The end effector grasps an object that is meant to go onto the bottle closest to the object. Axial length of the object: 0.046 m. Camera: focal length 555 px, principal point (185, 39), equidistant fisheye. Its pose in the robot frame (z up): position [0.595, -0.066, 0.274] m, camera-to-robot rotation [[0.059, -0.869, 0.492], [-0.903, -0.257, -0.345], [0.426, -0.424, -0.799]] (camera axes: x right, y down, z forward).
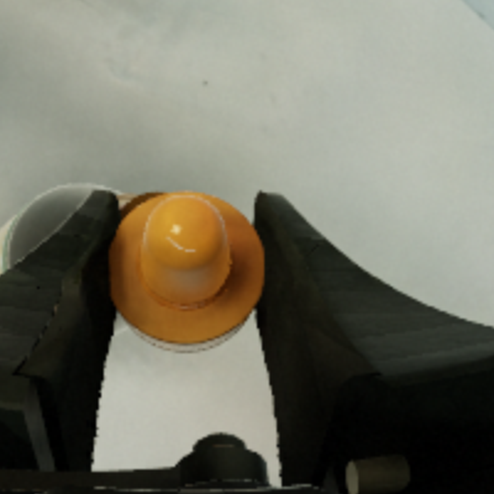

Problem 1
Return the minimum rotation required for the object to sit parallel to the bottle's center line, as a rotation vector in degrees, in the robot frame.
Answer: [26, -6, 0]

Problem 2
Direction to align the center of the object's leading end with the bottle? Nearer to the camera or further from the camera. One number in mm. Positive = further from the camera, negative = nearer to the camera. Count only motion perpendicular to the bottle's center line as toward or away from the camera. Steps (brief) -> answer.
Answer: Leading end at (185, 283), bottle at (161, 243)
Gap along the axis ≈ 11.6 mm
Pushed straight on, it lands at (164, 285)
Its miss has a component of 4.8 px nearer to the camera
Scale that way ≈ 3.92 px/mm
Offset = 4.8 / 3.92 = 1.2 mm
Answer: +1.2

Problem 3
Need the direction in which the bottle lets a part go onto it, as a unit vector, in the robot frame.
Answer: [0.00, 0.00, -1.00]

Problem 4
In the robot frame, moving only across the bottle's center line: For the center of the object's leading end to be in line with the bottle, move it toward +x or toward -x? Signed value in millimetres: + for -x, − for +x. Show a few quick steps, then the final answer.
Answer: Move toward the bottom of the picture ≈ -10.0 mm, along [-0.96, -0.27, 0.00]
Move further from the camera ≈ 1.2 mm, along [0.27, -0.96, 0.00]
x: -10.0 × -0.96 + 1.2 × 0.27 = 9.9 mm
Answer: -9.9

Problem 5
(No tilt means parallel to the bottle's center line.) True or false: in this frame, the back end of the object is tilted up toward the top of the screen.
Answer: True

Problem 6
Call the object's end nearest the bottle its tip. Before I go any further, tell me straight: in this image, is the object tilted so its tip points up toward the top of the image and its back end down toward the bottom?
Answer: No

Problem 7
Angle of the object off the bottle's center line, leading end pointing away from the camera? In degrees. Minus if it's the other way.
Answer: +23

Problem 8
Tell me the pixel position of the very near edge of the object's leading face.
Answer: (115, 301)

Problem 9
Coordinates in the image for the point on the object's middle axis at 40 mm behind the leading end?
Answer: (185, 235)

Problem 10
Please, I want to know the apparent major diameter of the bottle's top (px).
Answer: 105 px

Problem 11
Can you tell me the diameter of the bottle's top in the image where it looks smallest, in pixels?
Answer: 96 px

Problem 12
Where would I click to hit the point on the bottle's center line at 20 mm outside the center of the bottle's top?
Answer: (199, 232)

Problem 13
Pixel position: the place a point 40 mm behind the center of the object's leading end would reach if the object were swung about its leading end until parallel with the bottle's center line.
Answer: (296, 268)

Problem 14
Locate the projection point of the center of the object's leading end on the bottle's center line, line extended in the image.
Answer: (182, 237)
